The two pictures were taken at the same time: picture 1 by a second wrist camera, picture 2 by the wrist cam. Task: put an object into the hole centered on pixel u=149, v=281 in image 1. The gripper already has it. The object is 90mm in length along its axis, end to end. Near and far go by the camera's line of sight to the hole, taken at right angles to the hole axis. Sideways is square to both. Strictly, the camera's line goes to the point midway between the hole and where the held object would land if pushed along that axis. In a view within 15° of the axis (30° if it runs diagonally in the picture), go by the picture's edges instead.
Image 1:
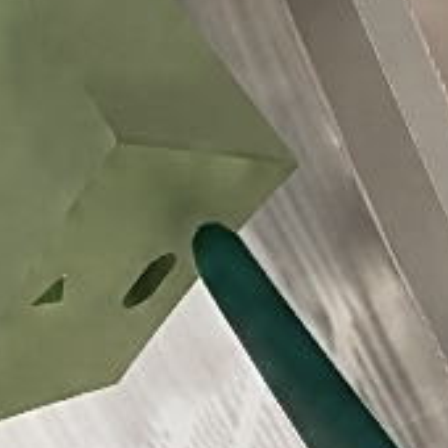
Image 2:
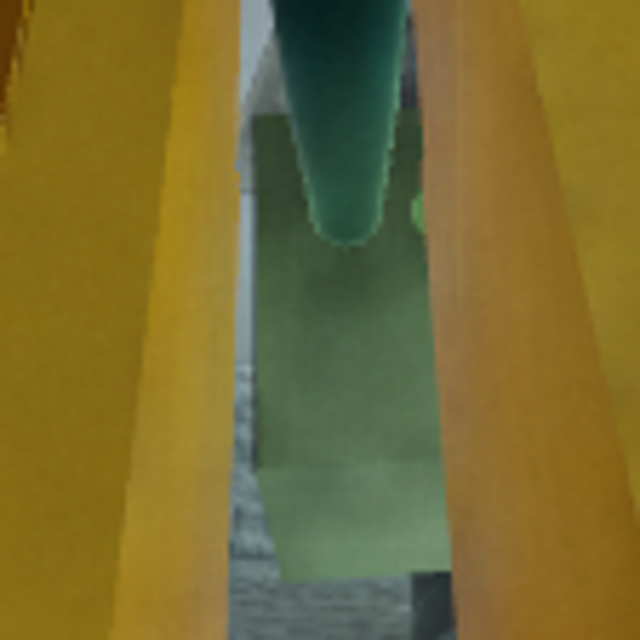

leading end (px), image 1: (203, 229)
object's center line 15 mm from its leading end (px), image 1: (282, 349)
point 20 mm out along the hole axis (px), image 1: (259, 430)
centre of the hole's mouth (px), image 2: (460, 210)
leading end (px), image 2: (347, 228)
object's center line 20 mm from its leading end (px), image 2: (343, 146)
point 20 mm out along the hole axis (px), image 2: (468, 105)
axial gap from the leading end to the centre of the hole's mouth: 2.2 mm
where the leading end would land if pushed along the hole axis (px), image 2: (347, 238)
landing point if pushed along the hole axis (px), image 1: (192, 214)

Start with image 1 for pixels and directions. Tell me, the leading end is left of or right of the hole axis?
right

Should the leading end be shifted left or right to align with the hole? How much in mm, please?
7.1 mm left

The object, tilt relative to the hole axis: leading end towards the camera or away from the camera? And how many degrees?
4.0° away

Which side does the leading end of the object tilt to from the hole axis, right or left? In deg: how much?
2.8° right

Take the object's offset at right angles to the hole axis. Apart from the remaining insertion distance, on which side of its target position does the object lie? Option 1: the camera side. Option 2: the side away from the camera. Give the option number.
1

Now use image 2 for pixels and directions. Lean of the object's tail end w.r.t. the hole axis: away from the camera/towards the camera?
towards

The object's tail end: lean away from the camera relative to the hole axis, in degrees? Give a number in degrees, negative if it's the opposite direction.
-4.9
